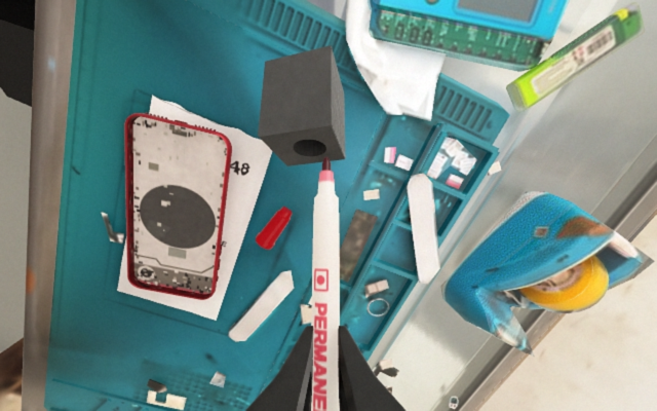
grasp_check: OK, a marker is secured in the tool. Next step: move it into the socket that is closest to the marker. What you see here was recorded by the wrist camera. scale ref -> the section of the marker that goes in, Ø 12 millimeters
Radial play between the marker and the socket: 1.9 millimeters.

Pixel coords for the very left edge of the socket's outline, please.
(292, 148)
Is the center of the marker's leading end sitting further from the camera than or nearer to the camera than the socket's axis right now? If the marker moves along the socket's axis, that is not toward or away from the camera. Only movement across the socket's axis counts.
further
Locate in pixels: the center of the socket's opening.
(309, 148)
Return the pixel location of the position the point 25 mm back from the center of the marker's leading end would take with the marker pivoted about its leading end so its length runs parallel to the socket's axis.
(326, 204)
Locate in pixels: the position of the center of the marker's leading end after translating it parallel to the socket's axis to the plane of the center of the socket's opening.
(326, 155)
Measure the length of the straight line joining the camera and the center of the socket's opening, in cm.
11.7 cm
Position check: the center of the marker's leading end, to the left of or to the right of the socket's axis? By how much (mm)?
right, 8.3 mm
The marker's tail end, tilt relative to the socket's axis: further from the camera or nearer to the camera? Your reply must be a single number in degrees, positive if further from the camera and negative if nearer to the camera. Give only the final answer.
4
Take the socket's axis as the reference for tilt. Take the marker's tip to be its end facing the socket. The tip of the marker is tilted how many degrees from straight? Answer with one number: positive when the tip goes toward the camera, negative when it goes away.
+4°
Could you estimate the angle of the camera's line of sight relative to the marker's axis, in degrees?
66°
